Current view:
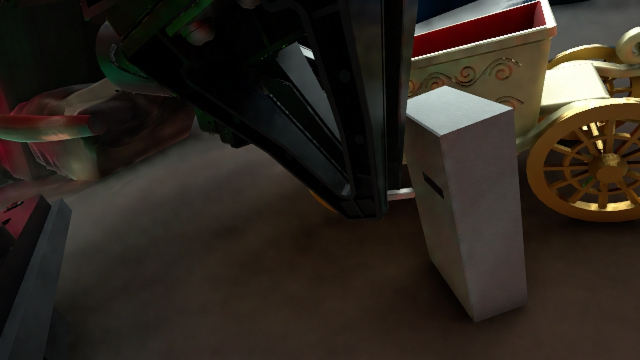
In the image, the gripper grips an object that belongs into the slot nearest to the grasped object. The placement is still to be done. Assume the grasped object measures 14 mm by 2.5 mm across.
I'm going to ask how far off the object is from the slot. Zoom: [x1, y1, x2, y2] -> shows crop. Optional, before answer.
[360, 140, 460, 240]
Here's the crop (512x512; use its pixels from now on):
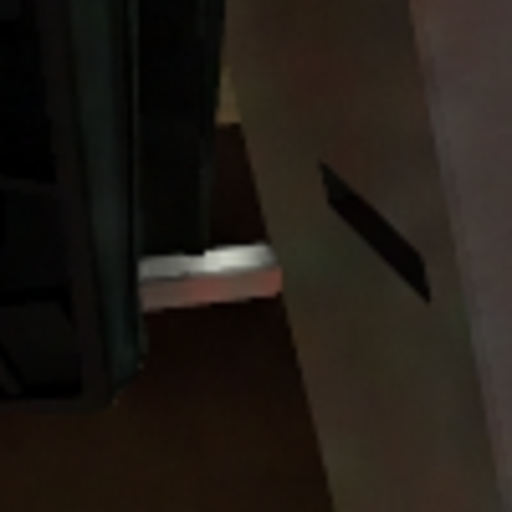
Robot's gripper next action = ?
Swing the object's tail end 13 degrees down in the image and 5 degrees away from the camera, pivoting on its leading end. Turn it 11 degrees counterclockwise, as seen from its tail end. Then guide it straight in.
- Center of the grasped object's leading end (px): (276, 268)
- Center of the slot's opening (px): (372, 228)
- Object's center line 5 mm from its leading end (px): (201, 277)
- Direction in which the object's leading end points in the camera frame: [0.99, -0.11, 0.03]
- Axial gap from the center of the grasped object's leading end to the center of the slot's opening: 7 mm
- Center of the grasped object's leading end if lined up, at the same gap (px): (274, 264)
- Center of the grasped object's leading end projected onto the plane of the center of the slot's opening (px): (374, 232)
